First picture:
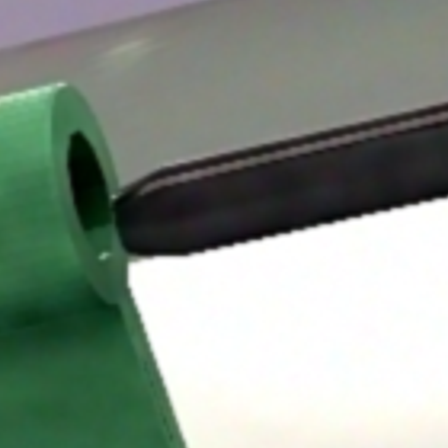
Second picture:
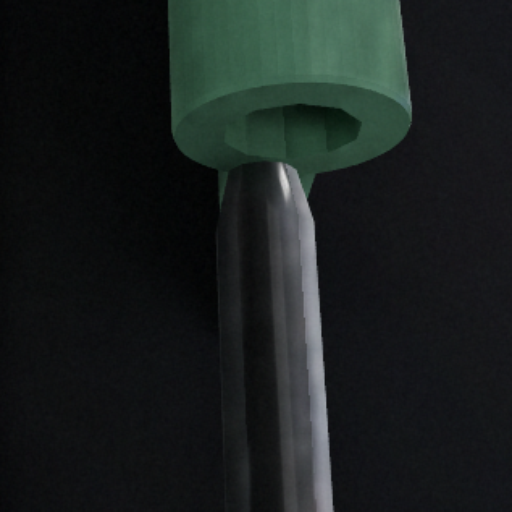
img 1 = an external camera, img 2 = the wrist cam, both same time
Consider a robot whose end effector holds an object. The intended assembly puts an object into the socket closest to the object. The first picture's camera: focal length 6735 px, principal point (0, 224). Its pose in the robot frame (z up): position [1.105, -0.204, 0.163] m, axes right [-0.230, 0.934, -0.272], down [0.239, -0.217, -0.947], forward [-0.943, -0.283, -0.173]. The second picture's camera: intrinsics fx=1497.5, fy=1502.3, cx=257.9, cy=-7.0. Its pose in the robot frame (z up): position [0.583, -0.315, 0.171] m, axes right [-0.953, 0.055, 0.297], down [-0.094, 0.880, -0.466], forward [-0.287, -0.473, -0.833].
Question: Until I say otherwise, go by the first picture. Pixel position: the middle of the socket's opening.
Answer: (90, 194)
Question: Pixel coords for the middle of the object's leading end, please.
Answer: (124, 222)
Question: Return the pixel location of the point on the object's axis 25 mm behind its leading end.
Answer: (394, 160)
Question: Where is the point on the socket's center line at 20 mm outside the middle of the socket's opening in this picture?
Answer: (305, 144)
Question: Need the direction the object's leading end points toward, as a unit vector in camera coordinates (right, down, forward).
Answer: [-0.93, 0.21, 0.29]
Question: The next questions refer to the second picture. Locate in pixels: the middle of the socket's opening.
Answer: (292, 132)
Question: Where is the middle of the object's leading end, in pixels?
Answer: (261, 174)
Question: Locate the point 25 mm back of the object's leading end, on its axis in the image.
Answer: (277, 480)
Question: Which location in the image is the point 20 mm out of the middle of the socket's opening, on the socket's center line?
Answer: (309, 369)
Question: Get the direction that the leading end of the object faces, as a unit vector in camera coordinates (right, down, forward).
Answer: [-0.05, -0.88, 0.47]
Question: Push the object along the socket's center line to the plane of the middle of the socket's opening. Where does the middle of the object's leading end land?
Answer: (259, 143)
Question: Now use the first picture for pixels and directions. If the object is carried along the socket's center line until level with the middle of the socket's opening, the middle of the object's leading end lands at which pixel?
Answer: (93, 229)
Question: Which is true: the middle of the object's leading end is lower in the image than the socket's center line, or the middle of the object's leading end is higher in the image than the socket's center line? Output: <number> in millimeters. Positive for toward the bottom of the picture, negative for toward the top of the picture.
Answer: +3.0
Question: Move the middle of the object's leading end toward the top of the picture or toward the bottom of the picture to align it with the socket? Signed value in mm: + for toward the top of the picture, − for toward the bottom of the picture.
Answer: +3.0
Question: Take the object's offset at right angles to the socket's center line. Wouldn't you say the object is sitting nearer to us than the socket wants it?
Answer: Yes
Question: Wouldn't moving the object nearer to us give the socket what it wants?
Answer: No
